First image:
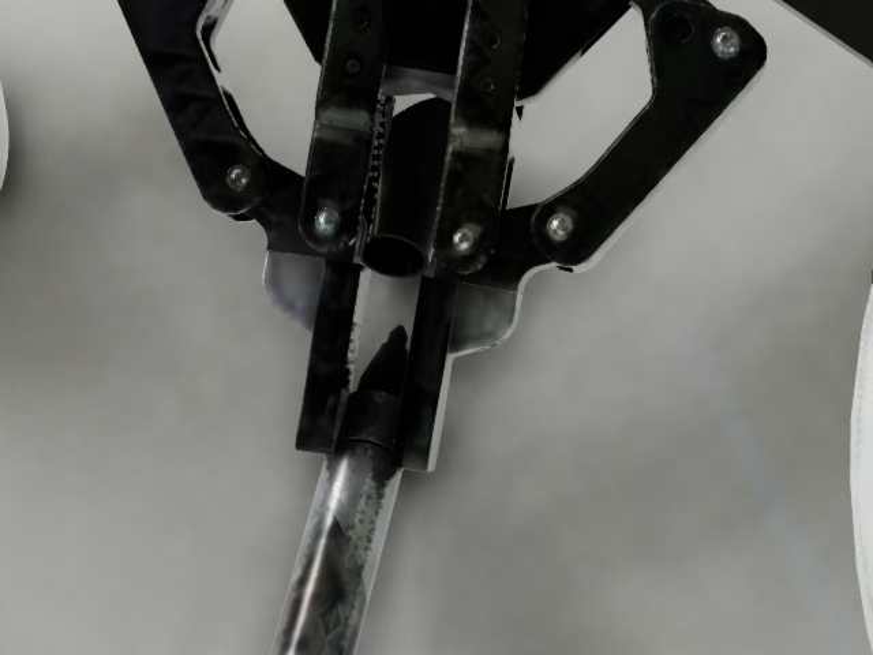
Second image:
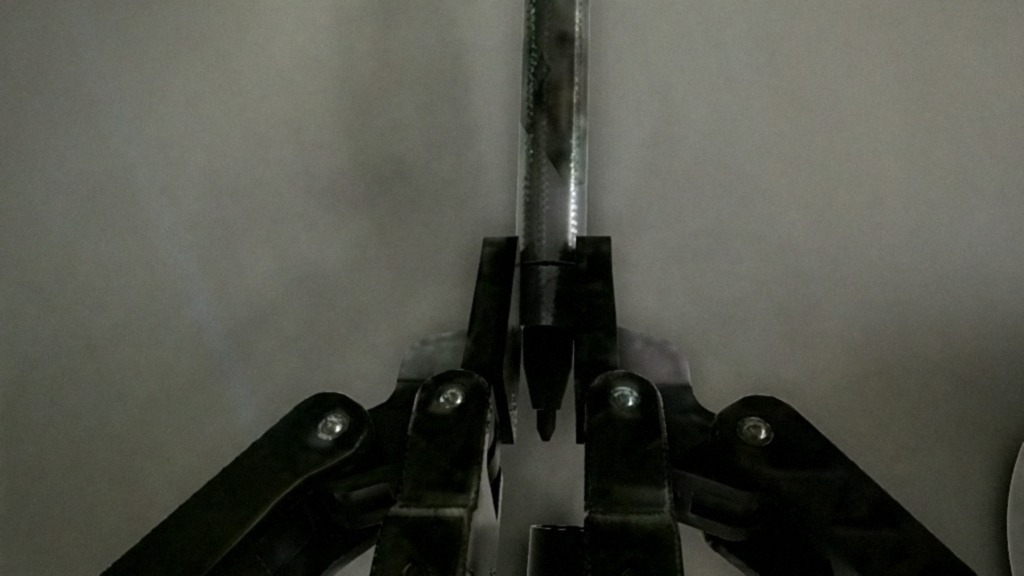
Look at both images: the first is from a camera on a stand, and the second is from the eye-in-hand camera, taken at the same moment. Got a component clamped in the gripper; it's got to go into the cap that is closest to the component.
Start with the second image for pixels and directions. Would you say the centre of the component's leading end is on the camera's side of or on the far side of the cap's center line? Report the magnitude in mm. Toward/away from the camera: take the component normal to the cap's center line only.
0.2 mm to the far side
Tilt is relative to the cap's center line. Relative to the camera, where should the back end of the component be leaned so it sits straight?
Away from the camera
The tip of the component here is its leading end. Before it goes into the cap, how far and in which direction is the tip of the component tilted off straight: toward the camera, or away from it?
8° away from the camera
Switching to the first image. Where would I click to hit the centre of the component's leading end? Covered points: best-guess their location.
(401, 326)
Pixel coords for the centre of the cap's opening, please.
(392, 255)
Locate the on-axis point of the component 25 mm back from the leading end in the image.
(375, 419)
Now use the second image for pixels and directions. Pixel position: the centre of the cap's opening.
(569, 527)
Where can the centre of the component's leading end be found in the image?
(545, 442)
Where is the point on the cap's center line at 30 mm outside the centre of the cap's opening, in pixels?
(572, 379)
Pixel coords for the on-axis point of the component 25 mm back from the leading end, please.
(548, 322)
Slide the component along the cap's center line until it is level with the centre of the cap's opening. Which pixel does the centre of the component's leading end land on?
(543, 526)
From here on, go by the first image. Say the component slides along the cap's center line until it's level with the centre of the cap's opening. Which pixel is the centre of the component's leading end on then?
(417, 260)
